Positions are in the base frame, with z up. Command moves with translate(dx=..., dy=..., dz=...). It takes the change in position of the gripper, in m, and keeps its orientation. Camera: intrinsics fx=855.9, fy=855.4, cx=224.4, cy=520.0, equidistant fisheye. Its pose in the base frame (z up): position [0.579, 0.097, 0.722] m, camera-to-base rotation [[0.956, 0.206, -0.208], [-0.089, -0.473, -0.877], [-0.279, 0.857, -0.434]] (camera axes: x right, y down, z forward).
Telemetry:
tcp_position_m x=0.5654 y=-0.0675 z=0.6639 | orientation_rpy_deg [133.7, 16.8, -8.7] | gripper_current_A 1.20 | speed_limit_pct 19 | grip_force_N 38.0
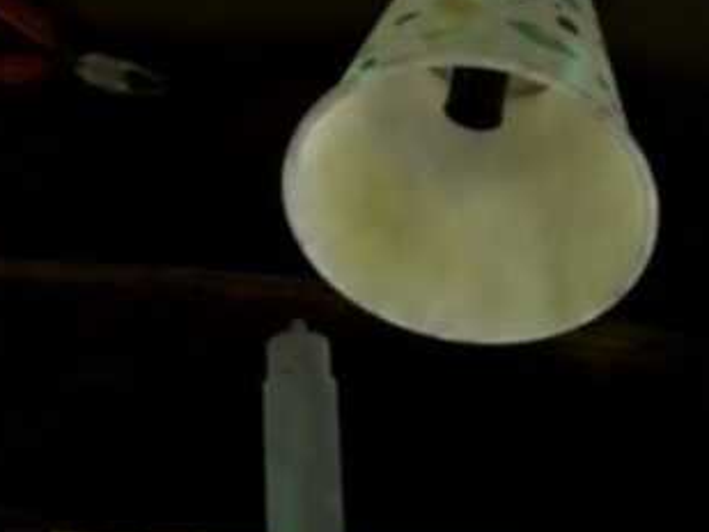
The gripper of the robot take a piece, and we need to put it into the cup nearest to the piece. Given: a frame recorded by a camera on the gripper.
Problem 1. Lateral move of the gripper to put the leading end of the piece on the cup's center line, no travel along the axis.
translate(dx=0.0345, dy=0.0120, dz=0.0000)

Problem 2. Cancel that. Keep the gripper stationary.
translate(dx=0.0000, dy=0.0000, dz=0.0000)
